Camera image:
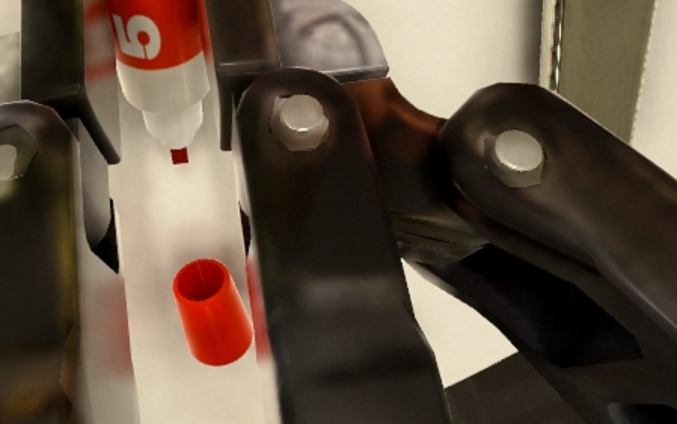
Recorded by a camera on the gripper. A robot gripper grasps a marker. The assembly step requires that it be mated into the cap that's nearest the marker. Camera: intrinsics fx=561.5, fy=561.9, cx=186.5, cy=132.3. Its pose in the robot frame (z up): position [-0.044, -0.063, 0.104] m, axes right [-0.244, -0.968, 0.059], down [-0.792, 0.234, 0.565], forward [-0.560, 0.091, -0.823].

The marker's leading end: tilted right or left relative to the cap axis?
Left
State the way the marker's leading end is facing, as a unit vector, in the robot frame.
[-0.97, 0.12, -0.22]
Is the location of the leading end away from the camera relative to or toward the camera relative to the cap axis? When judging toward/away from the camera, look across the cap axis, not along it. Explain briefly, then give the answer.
Leading end at (180, 158), cap at (200, 280)
Gap along the axis ≈ 39.6 mm
Pushed straight in, it lands at (220, 281)
Its miss has a component of 7.0 px toward the camera
Scale that way ≈ 3.14 px/mm
Offset = 7.0 / 3.14 = 2.2 mm
So: Toward
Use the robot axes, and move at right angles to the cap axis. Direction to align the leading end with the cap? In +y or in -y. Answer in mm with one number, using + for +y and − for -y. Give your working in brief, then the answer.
Move right ≈ -4.7 mm, along [0.00, -0.99, -0.17]
Move away from the camera ≈ 2.2 mm, along [0.00, 0.17, -0.99]
y: -4.7 × -0.99 + 2.2 × 0.17 = 5.0 mm
So: 5.0
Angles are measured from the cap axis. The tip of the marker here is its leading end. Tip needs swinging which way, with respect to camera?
Toward the camera.
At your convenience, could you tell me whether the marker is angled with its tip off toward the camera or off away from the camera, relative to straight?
Away
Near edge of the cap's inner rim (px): (206, 299)
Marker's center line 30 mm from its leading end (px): (160, 44)
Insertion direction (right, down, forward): [0.24, 0.79, 0.56]
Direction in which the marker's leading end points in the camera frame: [0.10, 0.67, 0.73]
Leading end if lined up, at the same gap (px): (157, 159)
